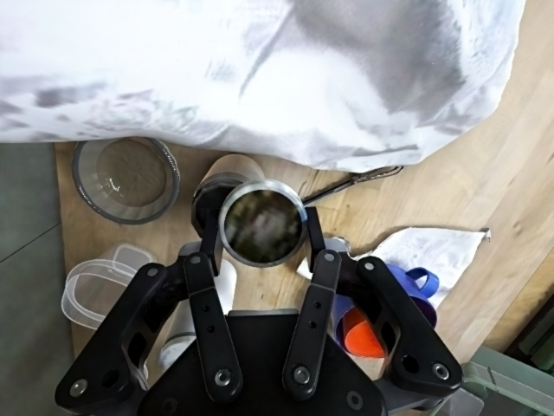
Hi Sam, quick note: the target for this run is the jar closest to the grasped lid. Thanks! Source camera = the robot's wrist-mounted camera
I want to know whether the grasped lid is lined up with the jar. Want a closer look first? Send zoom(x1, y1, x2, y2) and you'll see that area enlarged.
zoom(110, 80, 360, 330)
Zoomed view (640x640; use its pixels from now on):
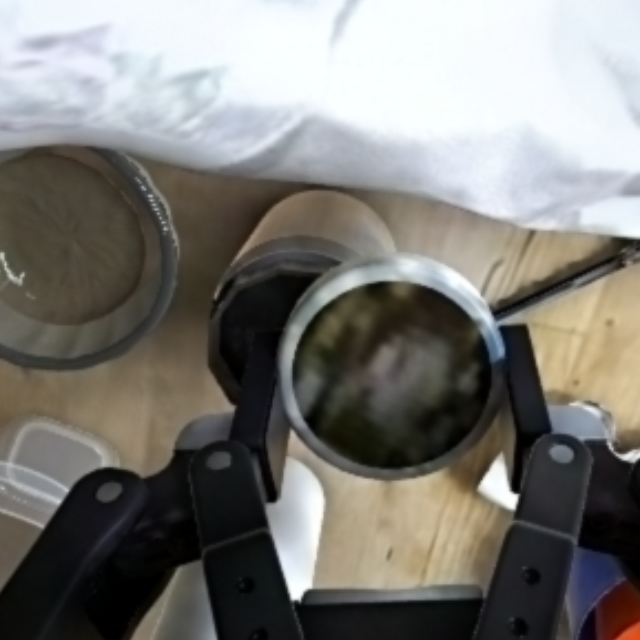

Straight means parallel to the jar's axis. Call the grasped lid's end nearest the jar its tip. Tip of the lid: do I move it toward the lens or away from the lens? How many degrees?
Toward the lens, 6°

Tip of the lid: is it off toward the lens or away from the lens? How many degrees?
Away from the lens, 6°

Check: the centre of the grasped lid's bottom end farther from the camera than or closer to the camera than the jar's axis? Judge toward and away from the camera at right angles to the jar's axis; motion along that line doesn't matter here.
Closer

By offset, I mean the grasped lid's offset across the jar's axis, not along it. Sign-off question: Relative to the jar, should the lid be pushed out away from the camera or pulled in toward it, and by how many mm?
Out away from the camera, 9 mm
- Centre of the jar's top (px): [297, 354]
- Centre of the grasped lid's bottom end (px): [392, 360]
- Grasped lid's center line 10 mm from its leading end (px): [393, 376]
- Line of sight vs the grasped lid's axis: 21°
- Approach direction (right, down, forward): [-0.05, -0.41, 0.91]
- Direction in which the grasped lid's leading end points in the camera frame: [-0.07, -0.32, 0.95]
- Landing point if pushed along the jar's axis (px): [392, 334]
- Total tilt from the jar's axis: 6°
